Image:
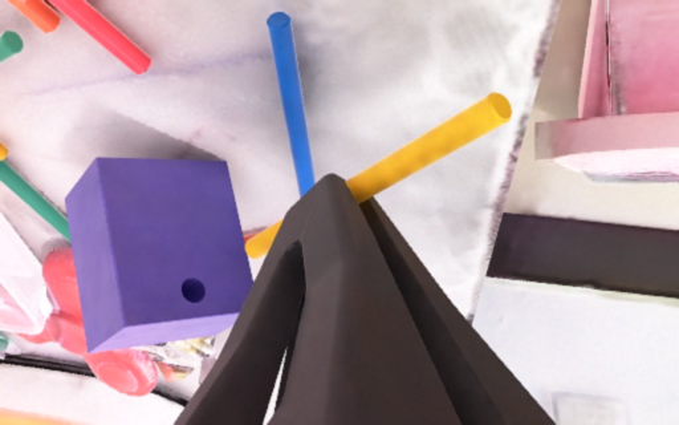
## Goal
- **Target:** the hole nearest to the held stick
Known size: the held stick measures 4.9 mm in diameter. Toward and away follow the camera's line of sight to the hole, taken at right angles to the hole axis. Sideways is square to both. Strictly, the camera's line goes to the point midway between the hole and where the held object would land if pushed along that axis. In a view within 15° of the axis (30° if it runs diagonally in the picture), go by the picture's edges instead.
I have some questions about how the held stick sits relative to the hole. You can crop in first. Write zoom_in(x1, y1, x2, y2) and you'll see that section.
zoom_in(170, 210, 330, 370)
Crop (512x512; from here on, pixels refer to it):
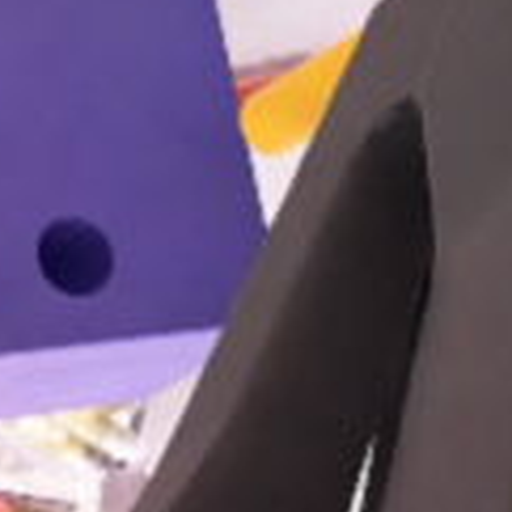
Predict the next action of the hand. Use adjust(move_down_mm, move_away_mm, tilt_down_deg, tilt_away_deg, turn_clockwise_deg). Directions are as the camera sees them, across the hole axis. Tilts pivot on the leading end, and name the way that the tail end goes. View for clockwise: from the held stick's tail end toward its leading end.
adjust(0.0, -7.5, -2, 3, 0)
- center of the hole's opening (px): (75, 256)
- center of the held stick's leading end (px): (267, 125)
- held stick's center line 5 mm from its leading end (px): (302, 105)
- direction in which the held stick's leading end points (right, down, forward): [-0.57, 0.31, 0.76]
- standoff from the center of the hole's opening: 18.6 mm
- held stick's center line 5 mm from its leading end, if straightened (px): (303, 100)
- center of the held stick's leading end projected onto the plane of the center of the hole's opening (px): (148, 206)
